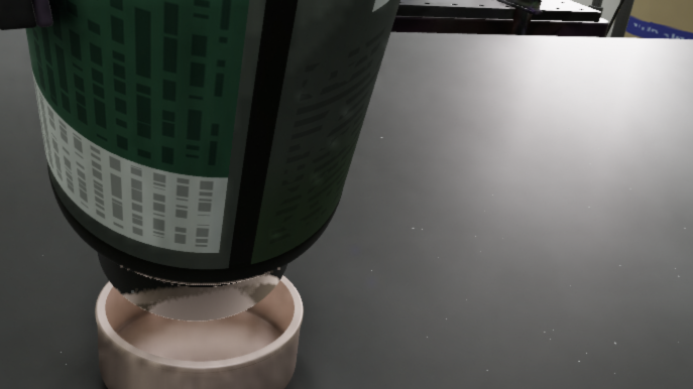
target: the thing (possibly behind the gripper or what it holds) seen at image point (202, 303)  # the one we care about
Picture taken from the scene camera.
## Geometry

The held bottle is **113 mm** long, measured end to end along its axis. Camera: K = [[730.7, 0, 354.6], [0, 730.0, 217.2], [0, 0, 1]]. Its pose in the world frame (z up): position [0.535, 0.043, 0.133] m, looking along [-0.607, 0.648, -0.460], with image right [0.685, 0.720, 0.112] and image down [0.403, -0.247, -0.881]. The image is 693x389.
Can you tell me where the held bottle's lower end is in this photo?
[196, 240]

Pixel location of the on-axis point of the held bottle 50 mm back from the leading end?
[207, 92]

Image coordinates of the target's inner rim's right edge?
[295, 302]

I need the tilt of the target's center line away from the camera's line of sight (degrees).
55 degrees

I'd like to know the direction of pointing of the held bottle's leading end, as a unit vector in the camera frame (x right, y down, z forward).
[-0.21, 0.62, 0.75]

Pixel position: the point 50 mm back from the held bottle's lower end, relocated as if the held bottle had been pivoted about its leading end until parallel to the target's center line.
[199, 45]

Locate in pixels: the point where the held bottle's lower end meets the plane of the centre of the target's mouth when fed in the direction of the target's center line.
[195, 301]

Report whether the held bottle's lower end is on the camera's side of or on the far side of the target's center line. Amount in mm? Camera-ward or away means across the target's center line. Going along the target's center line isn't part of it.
far side, 1.1 mm

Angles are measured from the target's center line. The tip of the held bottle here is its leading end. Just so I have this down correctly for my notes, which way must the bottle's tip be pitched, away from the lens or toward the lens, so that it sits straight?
Toward

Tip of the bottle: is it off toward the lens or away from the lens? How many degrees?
Away from the lens, 23°

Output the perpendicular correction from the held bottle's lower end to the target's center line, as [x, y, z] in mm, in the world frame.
[1.9, 0.9, 0.0]

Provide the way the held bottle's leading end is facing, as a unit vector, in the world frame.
[-0.35, 0.18, -0.92]

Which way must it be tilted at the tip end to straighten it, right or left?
right

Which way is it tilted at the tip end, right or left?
left
